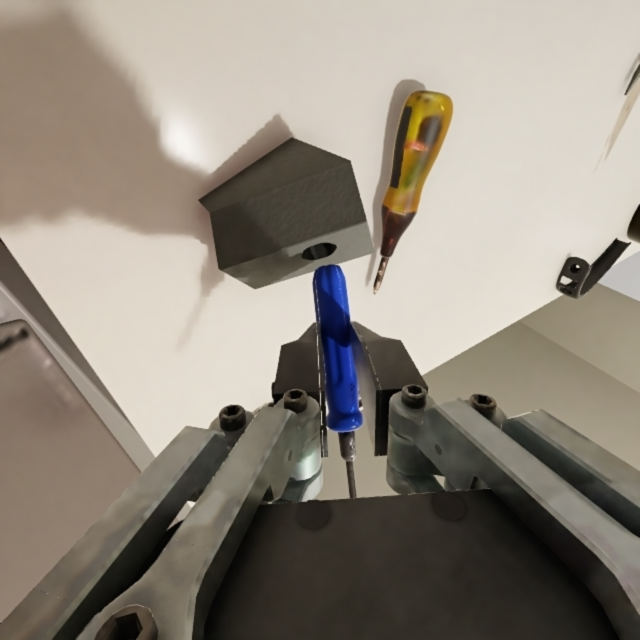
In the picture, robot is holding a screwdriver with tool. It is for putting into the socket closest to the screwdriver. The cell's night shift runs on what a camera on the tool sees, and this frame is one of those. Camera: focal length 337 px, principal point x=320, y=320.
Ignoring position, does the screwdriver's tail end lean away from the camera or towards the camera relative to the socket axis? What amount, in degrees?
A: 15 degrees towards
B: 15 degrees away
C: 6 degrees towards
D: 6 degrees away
D

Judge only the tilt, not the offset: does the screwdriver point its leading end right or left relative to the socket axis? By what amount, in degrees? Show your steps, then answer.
Leading end at x=327, y=266
50 mm back along its center line: x=340, y=386
If it were straight, that would be at x=355, y=384
The difference has a component of 14.4 px left
At about 2.51 px/mm, that's 14.4 / 2.51 = 5.7 mm
Its tail end leans asin(5.7 / 50) = 7° that way, so its leading end points right
Answer: Right, 7 degrees

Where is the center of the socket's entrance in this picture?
x=318, y=251

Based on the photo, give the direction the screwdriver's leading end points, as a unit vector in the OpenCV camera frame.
[-0.11, -0.99, 0.10]

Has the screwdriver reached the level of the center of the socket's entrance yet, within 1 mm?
No

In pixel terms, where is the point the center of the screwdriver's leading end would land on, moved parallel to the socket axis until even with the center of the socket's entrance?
x=323, y=248
